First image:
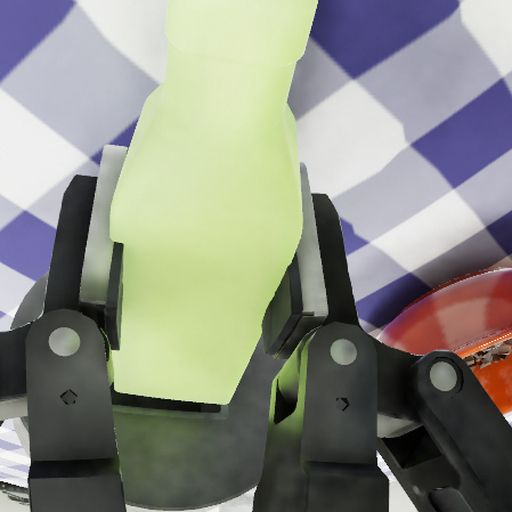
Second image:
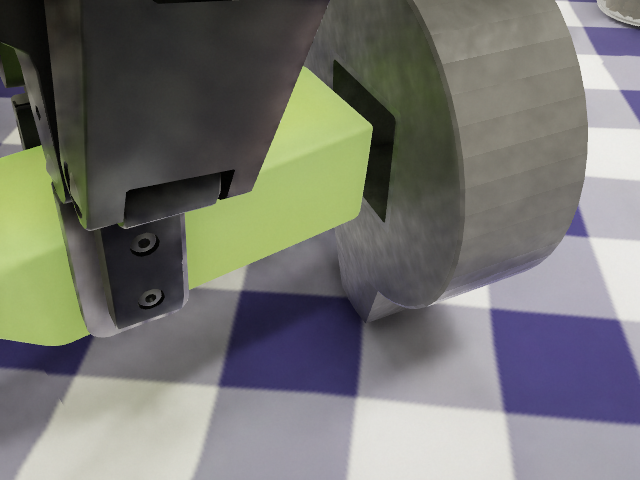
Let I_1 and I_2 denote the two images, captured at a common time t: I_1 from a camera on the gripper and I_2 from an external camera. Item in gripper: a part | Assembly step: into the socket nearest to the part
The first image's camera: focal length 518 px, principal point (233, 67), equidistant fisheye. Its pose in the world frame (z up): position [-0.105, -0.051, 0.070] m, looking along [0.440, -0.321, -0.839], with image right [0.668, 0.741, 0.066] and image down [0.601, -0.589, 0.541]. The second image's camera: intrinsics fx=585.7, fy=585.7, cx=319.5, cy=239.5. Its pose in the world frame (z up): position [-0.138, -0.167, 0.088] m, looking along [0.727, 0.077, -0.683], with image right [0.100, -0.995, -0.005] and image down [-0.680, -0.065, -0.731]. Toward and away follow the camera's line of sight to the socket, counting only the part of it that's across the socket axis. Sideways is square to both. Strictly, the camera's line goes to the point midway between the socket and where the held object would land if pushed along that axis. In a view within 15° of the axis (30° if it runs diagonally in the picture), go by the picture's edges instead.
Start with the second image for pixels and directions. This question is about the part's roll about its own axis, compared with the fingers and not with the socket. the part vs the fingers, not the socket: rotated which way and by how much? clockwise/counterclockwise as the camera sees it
clockwise, 5°
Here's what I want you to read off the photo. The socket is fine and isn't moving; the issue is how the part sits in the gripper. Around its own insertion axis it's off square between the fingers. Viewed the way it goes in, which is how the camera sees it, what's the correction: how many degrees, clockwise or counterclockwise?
5 degrees counterclockwise
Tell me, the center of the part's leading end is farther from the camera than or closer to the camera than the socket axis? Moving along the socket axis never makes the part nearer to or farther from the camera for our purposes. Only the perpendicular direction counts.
Farther
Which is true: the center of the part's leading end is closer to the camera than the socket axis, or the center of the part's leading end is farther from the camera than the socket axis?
Farther
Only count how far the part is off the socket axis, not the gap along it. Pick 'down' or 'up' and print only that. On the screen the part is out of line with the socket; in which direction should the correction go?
down
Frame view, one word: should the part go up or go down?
down
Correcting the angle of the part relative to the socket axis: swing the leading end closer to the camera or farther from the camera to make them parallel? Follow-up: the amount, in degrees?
Closer, 7 deg
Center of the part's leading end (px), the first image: (175, 357)
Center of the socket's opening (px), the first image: (164, 361)
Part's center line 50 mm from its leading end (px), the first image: (193, 261)
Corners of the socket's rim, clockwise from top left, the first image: (111, 308), (216, 323), (222, 414), (103, 403)
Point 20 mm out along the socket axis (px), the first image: (180, 333)
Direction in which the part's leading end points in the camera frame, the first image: [-0.16, 0.84, 0.52]
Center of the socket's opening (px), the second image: (359, 140)
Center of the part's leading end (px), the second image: (336, 139)
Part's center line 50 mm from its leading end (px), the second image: (159, 205)
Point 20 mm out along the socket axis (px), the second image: (289, 158)
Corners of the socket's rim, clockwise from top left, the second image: (332, 55), (395, 118), (386, 225), (332, 157)
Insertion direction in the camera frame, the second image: [0.92, -0.28, 0.29]
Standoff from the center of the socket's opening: 6 mm
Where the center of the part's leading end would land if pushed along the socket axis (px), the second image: (356, 134)
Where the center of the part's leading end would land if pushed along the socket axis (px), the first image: (170, 364)
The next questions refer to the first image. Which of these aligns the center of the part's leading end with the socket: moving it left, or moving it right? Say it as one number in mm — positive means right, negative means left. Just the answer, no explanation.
-2
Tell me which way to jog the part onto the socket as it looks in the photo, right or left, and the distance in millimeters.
Left, 2 millimeters
